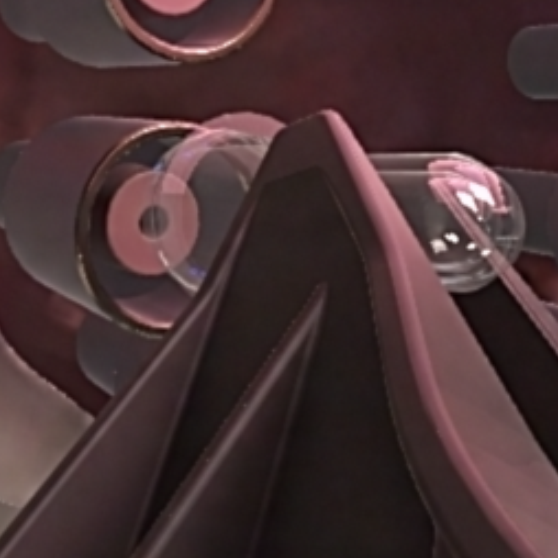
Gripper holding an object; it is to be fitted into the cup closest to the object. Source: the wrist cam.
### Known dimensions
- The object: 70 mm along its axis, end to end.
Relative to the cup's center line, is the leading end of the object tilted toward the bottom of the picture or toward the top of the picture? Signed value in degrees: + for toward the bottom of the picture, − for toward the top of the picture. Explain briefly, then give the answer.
Leading end at (208, 211)
50 mm back along its center line: (395, 219)
If it were straight, that would be at (397, 256)
The difference has a component of 35.6 px toward the top of the picture
At about 8.14 px/mm, that's 35.6 / 8.14 = 4.4 mm
Its back end leans asin(4.4 / 50) = 5° that way, so its leading end points toward the bottom of the picture
Answer: 5

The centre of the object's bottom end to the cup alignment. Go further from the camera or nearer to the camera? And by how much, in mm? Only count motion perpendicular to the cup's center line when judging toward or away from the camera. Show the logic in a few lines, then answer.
Leading end at (208, 211), cup at (174, 229)
Gap along the axis ≈ 16.6 mm
Pushed straight in, it lands at (166, 201)
Its miss has a component of 15.0 px nearer to the camera
Scale that way ≈ 4.85 px/mm
Offset = 15.0 / 4.85 = 3.1 mm
Answer: 3.1 mm further
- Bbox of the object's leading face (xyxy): [140, 136, 272, 289]
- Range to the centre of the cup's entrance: 19.3 cm
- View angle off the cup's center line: 27 degrees
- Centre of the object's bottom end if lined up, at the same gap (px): (217, 241)
